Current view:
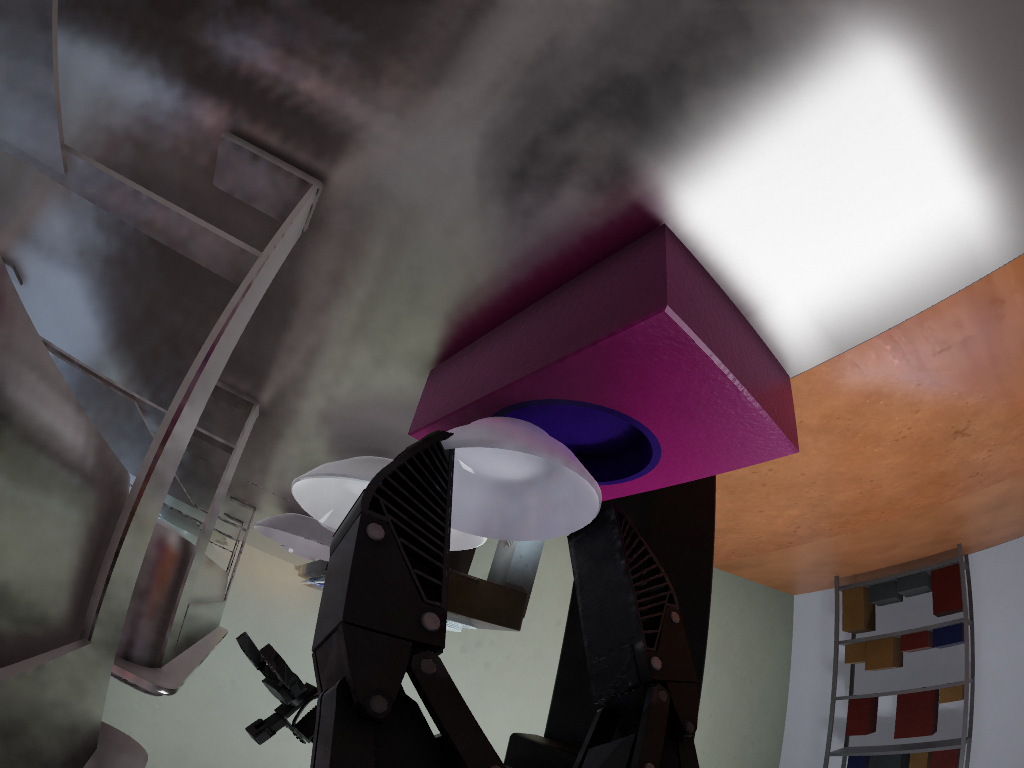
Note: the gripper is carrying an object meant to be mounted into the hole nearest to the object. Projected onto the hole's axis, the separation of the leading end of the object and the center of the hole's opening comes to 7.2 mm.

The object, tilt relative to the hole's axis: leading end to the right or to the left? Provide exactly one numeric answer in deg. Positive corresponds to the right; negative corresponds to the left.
-5

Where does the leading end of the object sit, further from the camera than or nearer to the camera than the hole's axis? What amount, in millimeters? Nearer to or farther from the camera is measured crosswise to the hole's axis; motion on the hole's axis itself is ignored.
nearer, 6.8 mm

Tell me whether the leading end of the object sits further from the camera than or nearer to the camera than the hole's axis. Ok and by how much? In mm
nearer, 6.8 mm

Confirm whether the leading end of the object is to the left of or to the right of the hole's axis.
left

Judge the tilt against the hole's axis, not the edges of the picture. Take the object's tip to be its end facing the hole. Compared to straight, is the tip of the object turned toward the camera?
No
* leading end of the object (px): [506, 445]
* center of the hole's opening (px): [572, 448]
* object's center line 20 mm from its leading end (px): [500, 492]
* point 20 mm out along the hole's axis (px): [564, 495]
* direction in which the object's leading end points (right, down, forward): [0.11, -0.75, 0.65]
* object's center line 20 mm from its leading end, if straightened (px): [495, 494]
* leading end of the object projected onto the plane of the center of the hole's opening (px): [510, 428]
